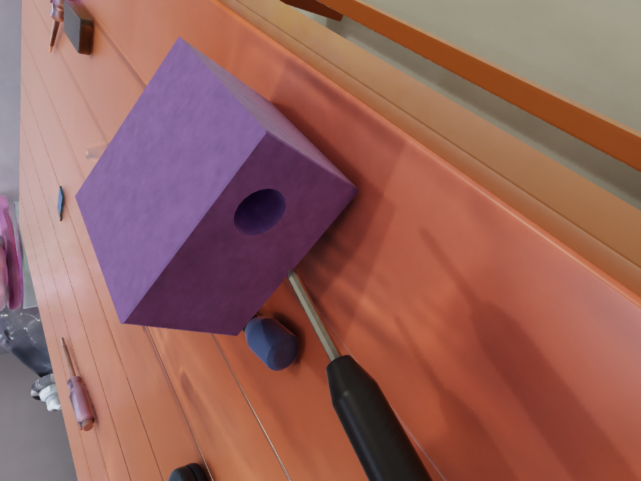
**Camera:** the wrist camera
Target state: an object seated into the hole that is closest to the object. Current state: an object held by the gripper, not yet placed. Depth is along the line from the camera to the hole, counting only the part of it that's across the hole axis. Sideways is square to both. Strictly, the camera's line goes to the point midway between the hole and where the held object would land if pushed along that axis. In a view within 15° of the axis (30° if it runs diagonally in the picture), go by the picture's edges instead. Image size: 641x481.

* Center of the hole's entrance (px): (260, 212)
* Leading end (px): (288, 268)
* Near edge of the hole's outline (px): (248, 195)
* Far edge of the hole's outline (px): (271, 228)
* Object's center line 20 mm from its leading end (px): (331, 350)
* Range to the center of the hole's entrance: 10.6 cm
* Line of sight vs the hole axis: 47 degrees
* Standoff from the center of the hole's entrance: 16.0 mm
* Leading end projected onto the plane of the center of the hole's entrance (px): (255, 223)
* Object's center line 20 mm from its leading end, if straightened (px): (339, 339)

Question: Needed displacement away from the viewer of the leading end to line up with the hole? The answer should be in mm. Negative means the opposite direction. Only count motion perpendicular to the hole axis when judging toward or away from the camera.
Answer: -1.9

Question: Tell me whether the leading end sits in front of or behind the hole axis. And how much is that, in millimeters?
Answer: 1.9 mm behind

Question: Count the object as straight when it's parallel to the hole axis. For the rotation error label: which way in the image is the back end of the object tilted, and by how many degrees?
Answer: Left, 7°

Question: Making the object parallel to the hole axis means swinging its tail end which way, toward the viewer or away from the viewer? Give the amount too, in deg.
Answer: 8 degrees toward

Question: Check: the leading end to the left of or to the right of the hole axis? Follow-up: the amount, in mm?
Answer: 2.3 mm left

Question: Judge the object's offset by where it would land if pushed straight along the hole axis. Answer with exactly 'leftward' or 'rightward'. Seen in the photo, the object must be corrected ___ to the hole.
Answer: rightward
